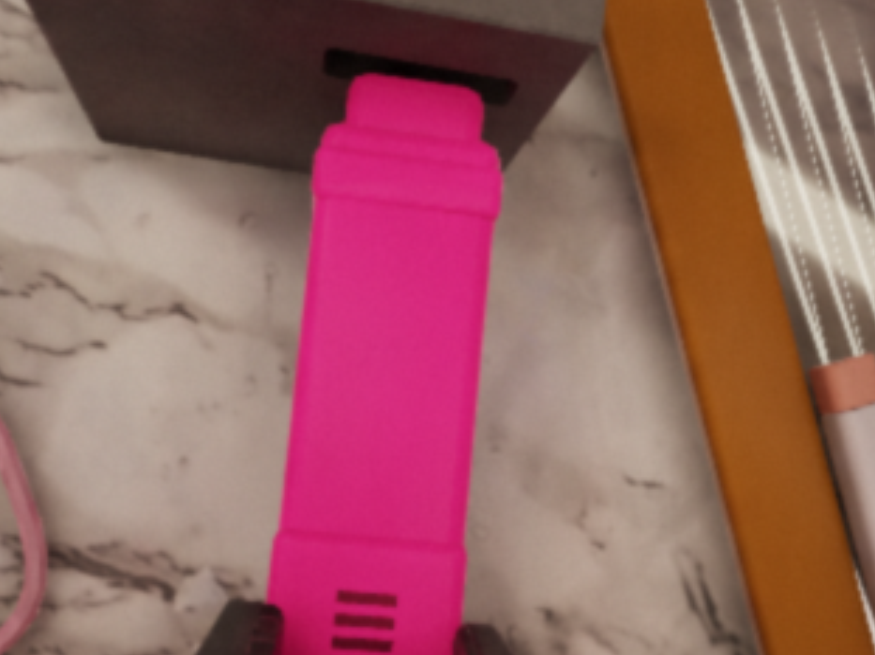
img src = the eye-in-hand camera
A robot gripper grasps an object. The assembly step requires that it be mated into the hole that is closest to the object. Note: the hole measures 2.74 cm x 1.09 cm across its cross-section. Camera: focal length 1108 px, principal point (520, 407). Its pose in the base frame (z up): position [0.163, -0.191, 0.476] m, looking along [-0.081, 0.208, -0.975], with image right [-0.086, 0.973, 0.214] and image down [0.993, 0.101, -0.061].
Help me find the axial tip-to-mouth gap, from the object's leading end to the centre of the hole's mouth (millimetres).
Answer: 0.1 mm

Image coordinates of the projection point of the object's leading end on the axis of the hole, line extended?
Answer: (419, 78)

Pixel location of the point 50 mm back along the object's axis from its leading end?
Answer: (383, 427)

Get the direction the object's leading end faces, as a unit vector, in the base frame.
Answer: [-1.00, 0.01, -0.02]

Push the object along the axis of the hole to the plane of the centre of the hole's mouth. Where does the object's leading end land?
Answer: (418, 82)

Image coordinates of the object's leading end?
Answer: (418, 83)

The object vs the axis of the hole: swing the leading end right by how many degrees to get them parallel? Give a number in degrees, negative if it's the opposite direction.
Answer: 0

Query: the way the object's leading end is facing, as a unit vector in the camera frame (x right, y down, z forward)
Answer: [0.09, -0.99, 0.10]

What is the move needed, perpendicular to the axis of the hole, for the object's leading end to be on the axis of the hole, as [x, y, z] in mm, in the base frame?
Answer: [0.0, 0.0, 1.8]

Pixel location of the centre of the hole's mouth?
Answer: (419, 78)
